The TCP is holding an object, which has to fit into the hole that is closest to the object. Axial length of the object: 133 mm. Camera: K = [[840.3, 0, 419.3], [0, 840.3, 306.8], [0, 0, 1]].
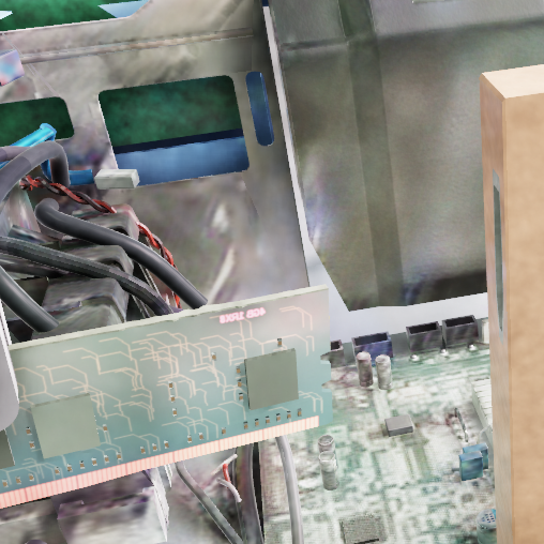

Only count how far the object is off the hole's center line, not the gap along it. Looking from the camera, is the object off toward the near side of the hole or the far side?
Near side
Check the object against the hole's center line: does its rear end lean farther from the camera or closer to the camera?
Closer
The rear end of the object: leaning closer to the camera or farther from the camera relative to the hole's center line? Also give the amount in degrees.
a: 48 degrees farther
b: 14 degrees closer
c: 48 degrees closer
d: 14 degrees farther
b
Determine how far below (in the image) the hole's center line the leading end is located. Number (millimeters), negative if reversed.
+12.4
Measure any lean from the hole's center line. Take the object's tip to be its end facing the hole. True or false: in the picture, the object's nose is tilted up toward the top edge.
True
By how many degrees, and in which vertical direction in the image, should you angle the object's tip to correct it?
2° down
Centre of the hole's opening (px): x=498, y=262
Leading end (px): x=329, y=356
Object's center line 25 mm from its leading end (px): x=197, y=386
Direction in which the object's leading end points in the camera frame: [0.91, -0.19, 0.37]
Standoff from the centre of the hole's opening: 36.3 mm
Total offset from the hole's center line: 12.7 mm
